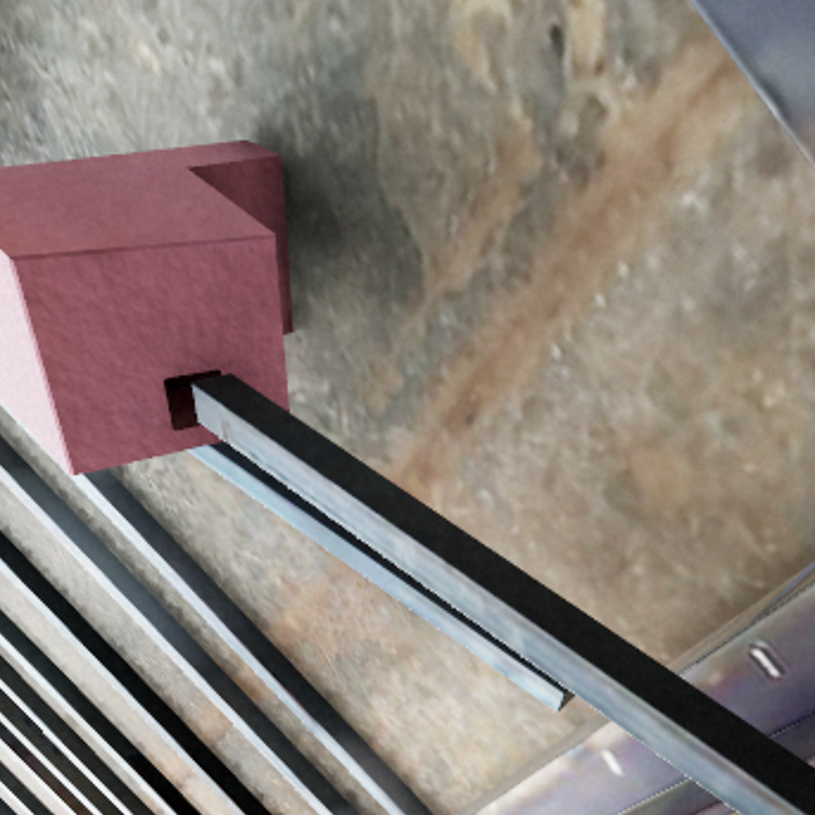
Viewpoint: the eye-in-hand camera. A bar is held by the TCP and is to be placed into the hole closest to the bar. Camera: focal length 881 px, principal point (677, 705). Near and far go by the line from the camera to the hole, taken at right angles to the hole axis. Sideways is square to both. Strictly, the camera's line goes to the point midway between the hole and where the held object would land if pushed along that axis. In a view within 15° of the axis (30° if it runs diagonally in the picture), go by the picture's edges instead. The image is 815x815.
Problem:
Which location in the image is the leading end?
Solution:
(214, 397)
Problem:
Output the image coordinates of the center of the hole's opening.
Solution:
(197, 400)
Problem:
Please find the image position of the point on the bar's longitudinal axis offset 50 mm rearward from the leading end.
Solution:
(339, 484)
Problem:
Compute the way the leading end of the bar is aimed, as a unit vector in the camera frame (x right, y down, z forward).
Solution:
[-0.77, -0.53, 0.35]
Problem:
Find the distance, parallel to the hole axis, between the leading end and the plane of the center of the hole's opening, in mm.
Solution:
7.1 mm
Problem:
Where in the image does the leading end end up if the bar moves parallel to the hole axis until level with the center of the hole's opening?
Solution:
(200, 384)
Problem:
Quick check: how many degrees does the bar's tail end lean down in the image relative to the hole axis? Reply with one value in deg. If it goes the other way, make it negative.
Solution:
-5.2
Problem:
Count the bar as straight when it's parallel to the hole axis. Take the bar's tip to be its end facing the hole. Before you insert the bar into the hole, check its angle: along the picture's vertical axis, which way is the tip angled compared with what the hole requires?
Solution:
Down
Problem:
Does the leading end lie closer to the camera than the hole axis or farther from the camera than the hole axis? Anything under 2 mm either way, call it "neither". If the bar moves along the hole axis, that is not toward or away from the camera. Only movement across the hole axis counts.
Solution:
Closer
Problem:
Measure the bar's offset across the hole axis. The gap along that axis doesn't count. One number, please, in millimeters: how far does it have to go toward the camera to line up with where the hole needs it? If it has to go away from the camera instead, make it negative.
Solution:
-2.6 mm
